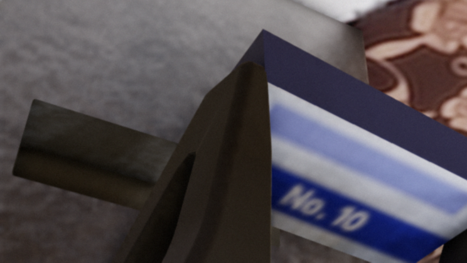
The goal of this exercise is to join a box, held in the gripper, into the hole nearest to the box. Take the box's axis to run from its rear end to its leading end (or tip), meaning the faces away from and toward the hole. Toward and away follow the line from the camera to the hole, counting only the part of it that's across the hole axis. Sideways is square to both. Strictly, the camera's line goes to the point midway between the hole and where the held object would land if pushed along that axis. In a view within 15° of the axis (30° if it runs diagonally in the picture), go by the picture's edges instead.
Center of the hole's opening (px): (161, 176)
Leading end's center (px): (296, 209)
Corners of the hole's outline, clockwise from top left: (32, 97), (279, 174), (280, 247), (10, 177)
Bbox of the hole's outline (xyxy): [10, 97, 280, 247]
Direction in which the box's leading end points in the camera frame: [-0.60, 0.63, 0.49]
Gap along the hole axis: 20.0 mm
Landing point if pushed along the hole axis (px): (244, 255)
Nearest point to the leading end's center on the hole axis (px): (205, 122)

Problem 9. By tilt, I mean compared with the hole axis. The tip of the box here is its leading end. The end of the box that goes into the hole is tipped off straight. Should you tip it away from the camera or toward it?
away

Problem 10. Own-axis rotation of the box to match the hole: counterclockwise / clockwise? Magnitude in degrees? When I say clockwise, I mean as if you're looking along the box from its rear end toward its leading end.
Counterclockwise, 2 degrees

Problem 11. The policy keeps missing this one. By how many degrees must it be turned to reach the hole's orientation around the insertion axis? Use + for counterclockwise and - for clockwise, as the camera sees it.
2°
